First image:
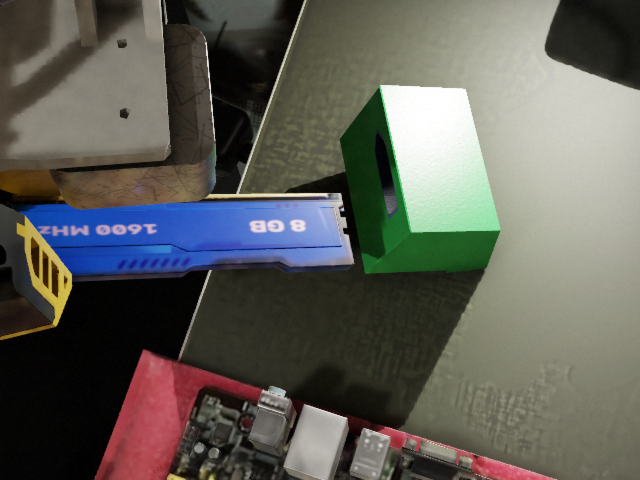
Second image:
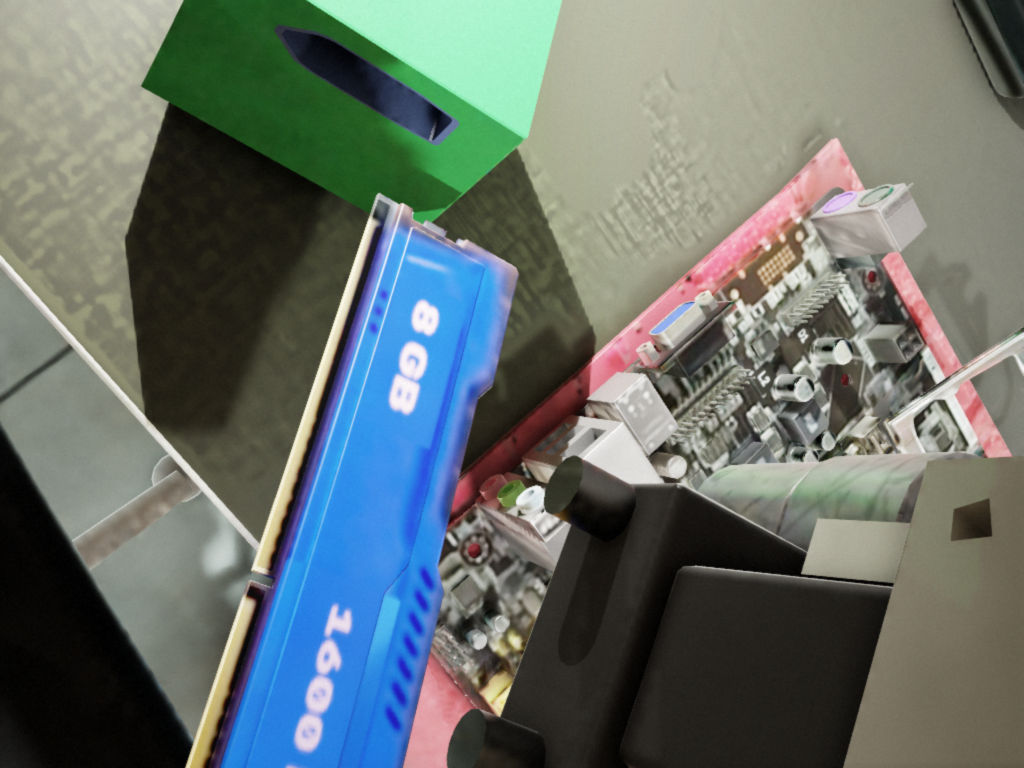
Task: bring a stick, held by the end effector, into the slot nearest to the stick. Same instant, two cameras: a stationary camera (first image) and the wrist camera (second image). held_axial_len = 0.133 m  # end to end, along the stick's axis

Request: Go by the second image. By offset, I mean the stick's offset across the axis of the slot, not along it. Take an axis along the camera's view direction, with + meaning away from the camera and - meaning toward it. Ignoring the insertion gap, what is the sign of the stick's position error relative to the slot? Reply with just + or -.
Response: +

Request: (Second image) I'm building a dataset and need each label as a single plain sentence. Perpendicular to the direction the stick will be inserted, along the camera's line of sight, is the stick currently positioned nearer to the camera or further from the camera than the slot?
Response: It is positioned further from the camera.

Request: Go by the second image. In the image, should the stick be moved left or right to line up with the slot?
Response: Left
